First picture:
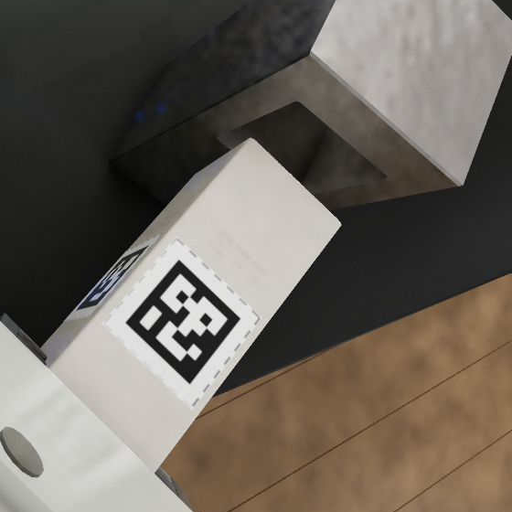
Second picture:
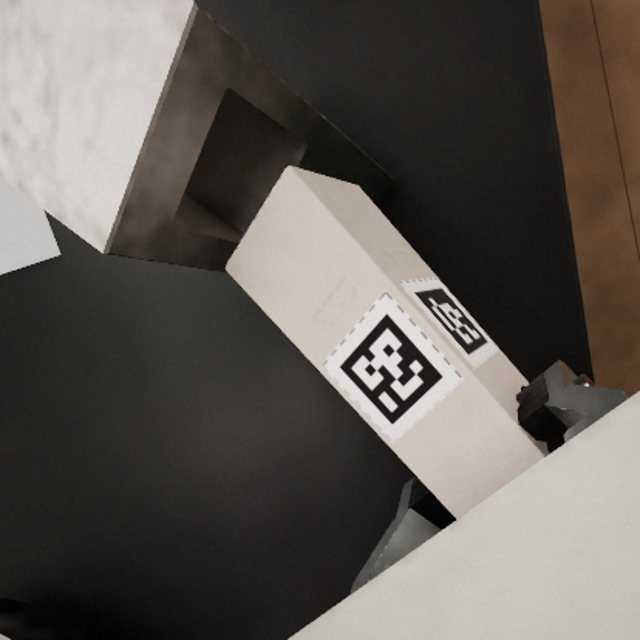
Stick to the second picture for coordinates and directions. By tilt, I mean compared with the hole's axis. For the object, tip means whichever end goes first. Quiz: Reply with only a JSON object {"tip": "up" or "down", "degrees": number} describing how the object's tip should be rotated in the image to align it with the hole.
{"tip": "down", "degrees": 12}
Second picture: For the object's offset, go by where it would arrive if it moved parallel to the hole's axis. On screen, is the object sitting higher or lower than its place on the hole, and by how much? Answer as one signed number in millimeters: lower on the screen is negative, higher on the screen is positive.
-1 mm
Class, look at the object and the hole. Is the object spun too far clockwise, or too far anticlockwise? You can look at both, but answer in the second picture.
anticlockwise
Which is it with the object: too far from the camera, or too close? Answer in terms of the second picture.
Too far from the camera, 4 mm.
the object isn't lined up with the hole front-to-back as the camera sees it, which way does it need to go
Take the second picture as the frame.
forward, toward the camera
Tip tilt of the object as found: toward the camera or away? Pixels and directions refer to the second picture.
As found, the tip is tilted 4° toward the camera.
